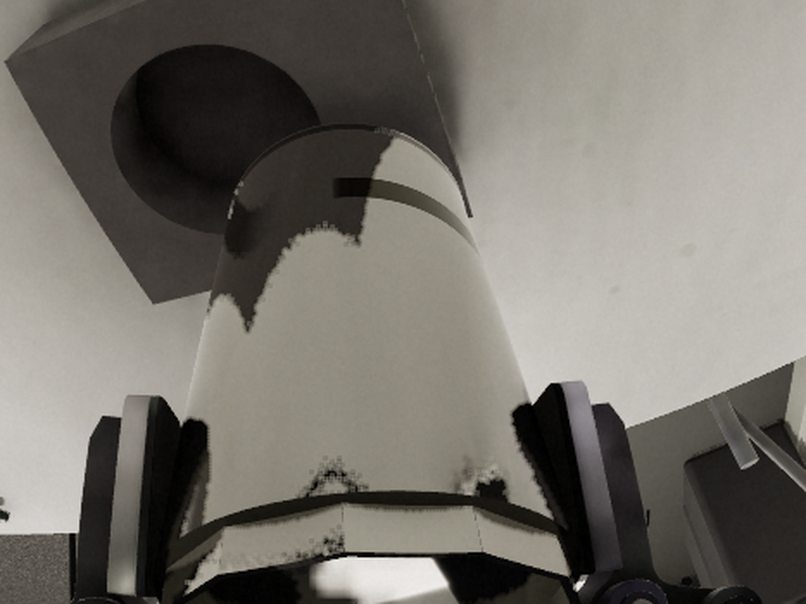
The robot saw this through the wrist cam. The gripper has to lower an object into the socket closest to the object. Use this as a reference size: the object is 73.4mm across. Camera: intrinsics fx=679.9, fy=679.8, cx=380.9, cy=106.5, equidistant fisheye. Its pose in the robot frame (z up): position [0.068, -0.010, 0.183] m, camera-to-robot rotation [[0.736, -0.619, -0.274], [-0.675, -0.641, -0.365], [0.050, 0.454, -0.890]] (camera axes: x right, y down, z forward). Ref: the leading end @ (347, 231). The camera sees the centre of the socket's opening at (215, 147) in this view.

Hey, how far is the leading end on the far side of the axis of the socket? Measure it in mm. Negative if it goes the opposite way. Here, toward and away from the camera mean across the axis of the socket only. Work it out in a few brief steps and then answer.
Leading end at (347, 231), socket at (215, 147)
Gap along the axis ≈ 28.9 mm
Pushed straight in, it lands at (346, 180)
Its miss has a component of 13.7 px away from the camera
Scale that way ≈ 2.49 px/mm
Offset = 13.7 / 2.49 = 5.5 mm
Answer: 5.5
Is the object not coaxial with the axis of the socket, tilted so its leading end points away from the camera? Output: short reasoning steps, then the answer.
If it were straight, the object would be seen about 37° from end-on
It's seen about 32° from end-on
Its back end leans 37 - 32 = 5° towards the camera, so its leading end points away from the camera
Answer: Yes
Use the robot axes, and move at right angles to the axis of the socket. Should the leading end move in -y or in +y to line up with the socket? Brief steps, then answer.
Move right ≈ -46.1 mm, along [0.59, -0.81, 0.00]
Move away from the camera ≈ -5.5 mm, along [-0.81, -0.59, 0.00]
y: -46.1 × -0.81 + -5.5 × -0.59 = 40.6 mm
Answer: +y
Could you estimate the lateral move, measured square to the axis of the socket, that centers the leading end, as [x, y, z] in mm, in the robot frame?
[-22.8, 40.4, 0.0]
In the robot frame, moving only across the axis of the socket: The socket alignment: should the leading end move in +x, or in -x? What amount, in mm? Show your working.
Move right ≈ -46.1 mm, along [0.59, -0.81, 0.00]
Move away from the camera ≈ -5.5 mm, along [-0.81, -0.59, 0.00]
x: -46.1 × 0.59 + -5.5 × -0.81 = -22.7 mm
Answer: 22.7 mm -x
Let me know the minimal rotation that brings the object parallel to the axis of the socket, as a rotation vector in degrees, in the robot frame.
[3, -4, 0]
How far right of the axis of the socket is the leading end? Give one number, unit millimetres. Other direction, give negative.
46.1
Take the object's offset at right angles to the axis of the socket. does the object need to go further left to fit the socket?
yes
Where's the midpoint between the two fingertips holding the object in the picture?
(359, 369)
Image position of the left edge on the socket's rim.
(110, 130)
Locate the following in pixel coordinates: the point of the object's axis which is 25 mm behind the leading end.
(349, 279)
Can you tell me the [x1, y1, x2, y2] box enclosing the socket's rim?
[110, 45, 323, 234]
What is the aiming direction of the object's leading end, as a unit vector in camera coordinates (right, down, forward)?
[-0.07, -0.37, 0.93]
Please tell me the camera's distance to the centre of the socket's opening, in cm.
23.1 cm
